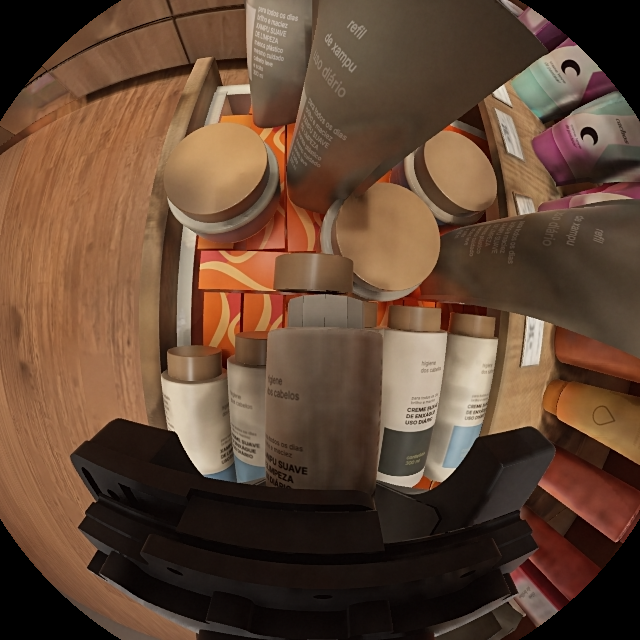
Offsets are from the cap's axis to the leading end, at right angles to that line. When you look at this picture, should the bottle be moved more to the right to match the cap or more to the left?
left
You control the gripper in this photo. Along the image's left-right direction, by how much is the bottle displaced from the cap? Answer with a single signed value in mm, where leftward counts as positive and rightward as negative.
-7.5 mm
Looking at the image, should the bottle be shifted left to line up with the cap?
Yes
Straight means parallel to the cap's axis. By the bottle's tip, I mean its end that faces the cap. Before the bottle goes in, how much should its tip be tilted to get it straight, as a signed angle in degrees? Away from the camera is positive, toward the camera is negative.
-13°
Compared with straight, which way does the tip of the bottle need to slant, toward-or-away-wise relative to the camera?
Toward the camera
